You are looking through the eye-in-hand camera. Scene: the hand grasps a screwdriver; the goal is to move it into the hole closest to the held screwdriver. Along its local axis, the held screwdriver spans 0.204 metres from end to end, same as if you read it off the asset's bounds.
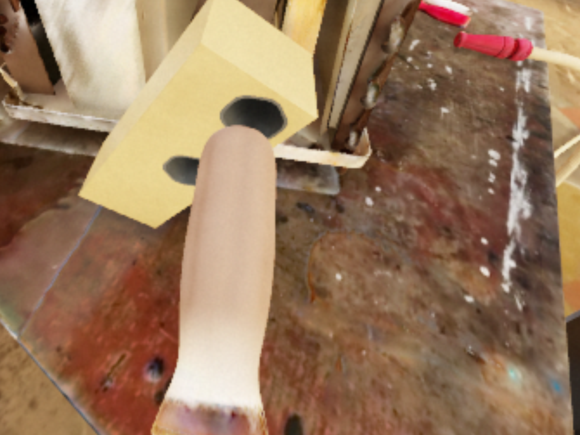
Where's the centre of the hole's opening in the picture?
(253, 119)
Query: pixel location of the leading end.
(240, 137)
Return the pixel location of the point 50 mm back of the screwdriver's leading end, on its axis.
(229, 252)
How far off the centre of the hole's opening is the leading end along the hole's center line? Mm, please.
30.8 mm
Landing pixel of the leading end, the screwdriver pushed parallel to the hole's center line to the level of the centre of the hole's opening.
(245, 91)
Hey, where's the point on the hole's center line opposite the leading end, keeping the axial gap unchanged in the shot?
(249, 165)
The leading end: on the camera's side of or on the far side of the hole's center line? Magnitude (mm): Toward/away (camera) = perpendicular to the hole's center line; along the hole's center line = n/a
Camera's side, 19.9 mm
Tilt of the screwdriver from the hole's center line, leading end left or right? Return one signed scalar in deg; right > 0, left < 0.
-1
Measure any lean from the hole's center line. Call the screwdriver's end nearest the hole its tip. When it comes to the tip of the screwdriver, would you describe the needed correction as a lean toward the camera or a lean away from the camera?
Away
